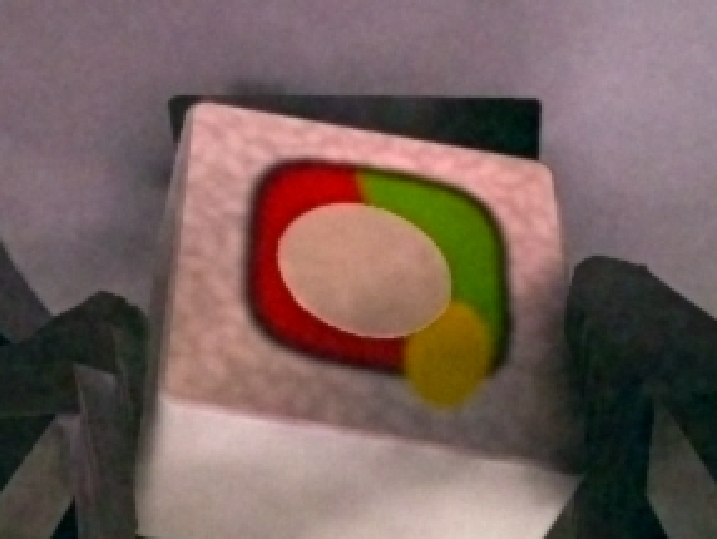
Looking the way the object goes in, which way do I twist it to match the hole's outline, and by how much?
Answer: Counterclockwise, 17°

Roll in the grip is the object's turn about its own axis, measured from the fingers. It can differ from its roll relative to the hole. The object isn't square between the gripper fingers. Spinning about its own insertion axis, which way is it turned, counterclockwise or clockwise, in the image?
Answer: clockwise

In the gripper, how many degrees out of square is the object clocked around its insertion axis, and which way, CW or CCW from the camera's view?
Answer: 14° CW

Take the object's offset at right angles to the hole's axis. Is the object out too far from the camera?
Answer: No

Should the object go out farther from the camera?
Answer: Yes

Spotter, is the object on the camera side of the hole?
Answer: Yes

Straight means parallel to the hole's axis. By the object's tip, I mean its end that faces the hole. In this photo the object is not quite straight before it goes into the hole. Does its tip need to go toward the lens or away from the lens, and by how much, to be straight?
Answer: Away from the lens, 8°

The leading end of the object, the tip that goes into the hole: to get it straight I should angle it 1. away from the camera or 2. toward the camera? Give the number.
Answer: 1

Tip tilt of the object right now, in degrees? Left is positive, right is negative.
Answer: +6°
